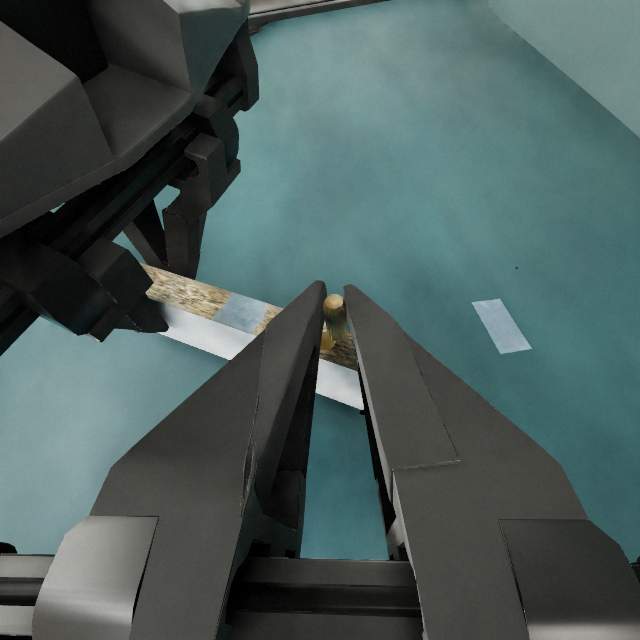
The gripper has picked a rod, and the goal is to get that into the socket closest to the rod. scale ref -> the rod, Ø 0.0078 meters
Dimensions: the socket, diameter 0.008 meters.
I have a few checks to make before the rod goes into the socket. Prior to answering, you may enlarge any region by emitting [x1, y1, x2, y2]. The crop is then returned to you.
[300, 270, 400, 370]
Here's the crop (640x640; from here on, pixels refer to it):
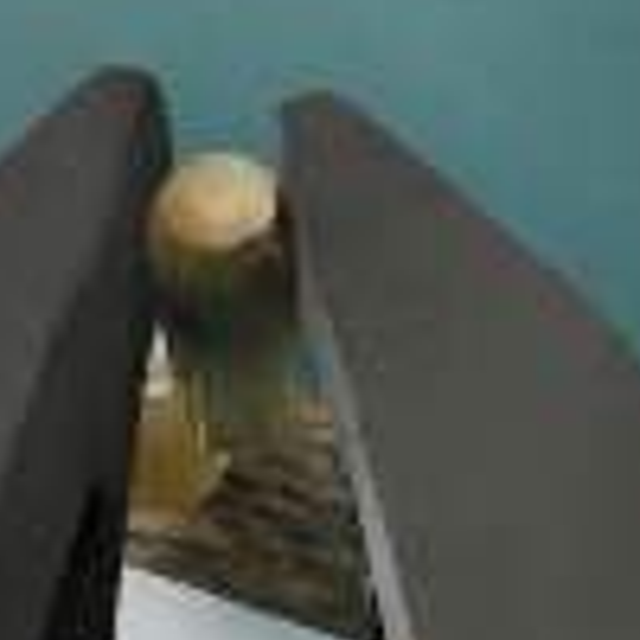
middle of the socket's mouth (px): (163, 453)
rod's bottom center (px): (240, 415)
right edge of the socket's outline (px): (228, 447)
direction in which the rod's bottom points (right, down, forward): [0.09, 0.50, 0.86]
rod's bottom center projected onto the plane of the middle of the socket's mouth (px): (241, 428)
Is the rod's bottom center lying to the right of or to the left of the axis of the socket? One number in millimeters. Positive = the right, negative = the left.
+5.0
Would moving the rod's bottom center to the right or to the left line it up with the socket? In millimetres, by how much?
5.0 mm left
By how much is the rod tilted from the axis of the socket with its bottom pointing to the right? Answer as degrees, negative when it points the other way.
+1
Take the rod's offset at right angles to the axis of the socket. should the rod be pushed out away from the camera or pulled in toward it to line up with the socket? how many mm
pulled in toward the camera, 1.3 mm
